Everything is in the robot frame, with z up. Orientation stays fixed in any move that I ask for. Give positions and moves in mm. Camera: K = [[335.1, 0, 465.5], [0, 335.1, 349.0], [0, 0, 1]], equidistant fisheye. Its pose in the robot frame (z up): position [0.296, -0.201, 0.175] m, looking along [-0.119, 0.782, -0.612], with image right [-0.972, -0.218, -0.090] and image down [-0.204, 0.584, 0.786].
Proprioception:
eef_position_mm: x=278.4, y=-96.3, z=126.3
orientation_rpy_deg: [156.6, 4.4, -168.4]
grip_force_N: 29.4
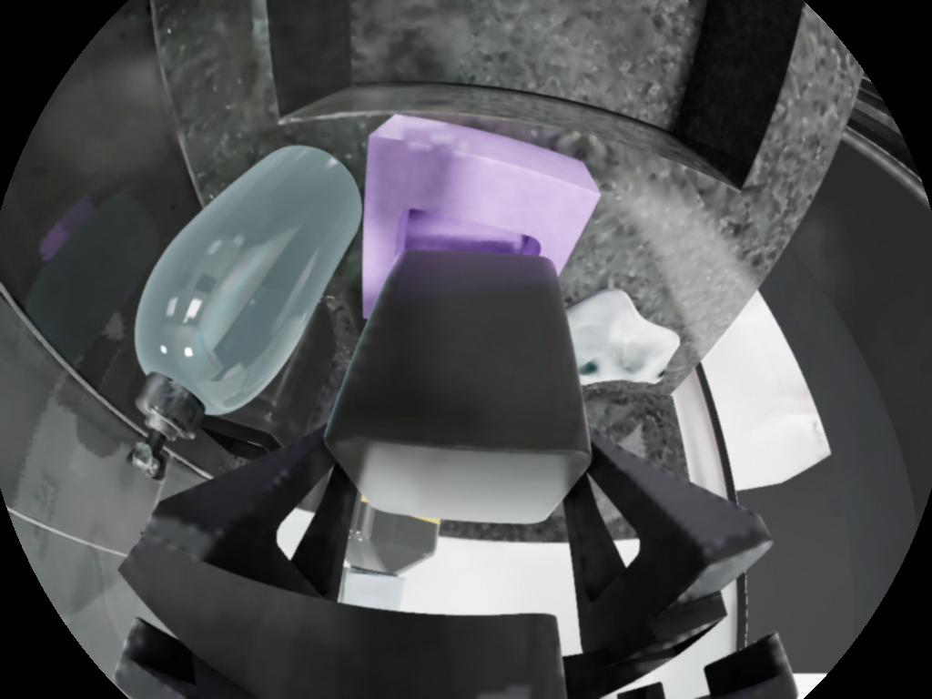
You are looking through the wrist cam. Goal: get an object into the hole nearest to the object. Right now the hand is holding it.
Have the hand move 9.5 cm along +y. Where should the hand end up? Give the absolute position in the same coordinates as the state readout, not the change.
x=278.4, y=-1.3, z=126.3
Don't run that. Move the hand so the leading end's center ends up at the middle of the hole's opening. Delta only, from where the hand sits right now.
x=9.3, y=0.9, z=-25.2
